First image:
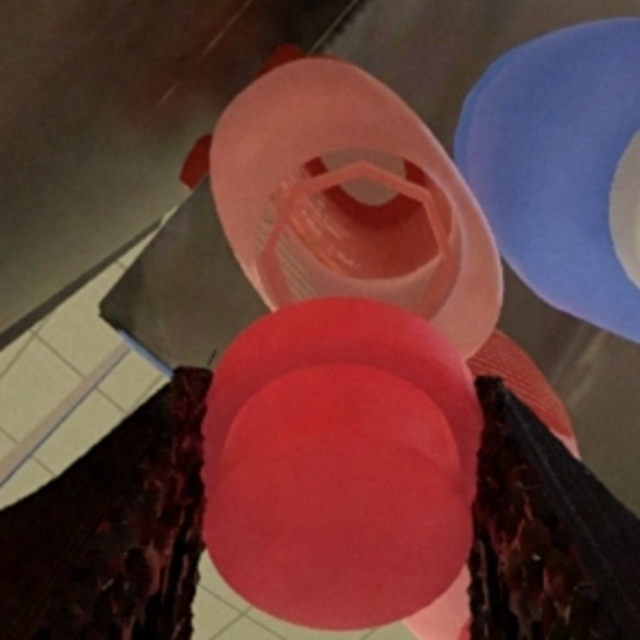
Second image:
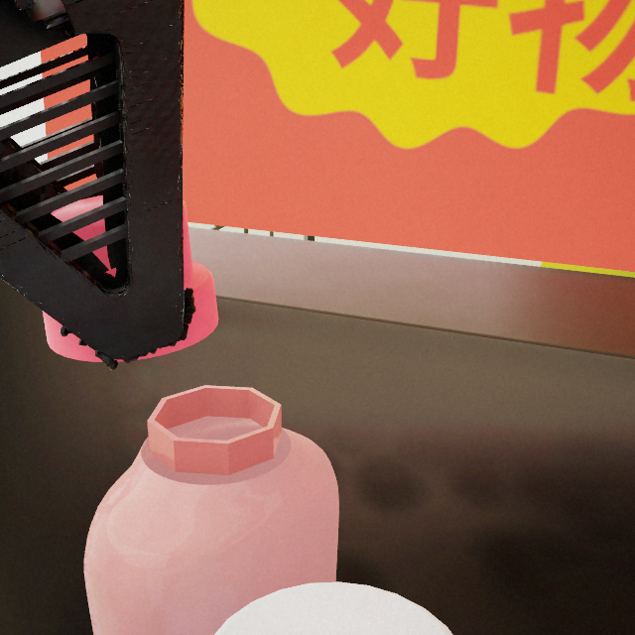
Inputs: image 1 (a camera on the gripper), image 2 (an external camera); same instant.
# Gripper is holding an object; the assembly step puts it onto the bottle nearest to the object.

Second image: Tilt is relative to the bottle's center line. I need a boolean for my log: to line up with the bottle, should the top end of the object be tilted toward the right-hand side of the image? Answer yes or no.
yes
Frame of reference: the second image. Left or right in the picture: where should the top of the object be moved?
Right
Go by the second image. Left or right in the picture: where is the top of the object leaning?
Left
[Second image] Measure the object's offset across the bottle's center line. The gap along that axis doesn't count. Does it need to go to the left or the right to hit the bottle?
right
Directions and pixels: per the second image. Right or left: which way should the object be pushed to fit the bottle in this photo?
It should be pushed to the right.
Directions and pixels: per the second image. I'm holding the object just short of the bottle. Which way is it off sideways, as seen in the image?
Left.
